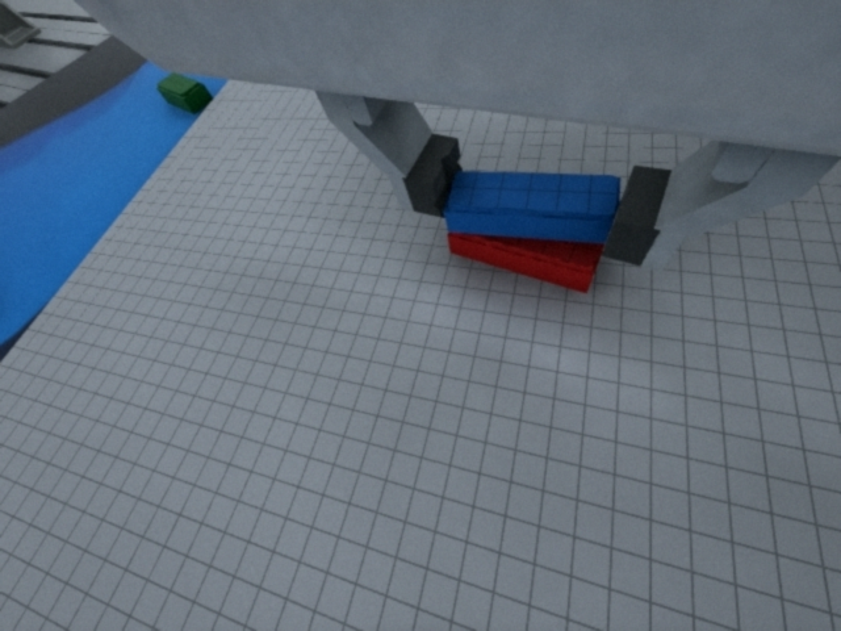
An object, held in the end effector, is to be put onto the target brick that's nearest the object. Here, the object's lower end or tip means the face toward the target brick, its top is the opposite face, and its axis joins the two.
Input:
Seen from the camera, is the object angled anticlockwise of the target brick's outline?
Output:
Yes
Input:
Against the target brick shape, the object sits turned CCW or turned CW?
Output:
CCW
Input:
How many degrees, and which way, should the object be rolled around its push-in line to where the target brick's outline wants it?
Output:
13° clockwise.
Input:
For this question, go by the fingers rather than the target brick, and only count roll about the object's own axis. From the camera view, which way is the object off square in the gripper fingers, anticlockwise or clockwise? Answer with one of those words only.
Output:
anticlockwise
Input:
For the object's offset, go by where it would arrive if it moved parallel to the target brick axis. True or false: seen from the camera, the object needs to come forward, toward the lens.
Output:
True
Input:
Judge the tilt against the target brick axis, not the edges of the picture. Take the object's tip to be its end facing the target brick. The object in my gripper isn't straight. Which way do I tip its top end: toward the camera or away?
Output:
Away from the camera.
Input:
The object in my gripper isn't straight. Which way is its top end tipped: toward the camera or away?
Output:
Toward the camera.
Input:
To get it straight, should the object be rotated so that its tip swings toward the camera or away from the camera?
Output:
Toward the camera
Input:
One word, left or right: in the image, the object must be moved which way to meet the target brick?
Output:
left
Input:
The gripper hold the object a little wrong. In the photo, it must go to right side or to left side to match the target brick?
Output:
Left side
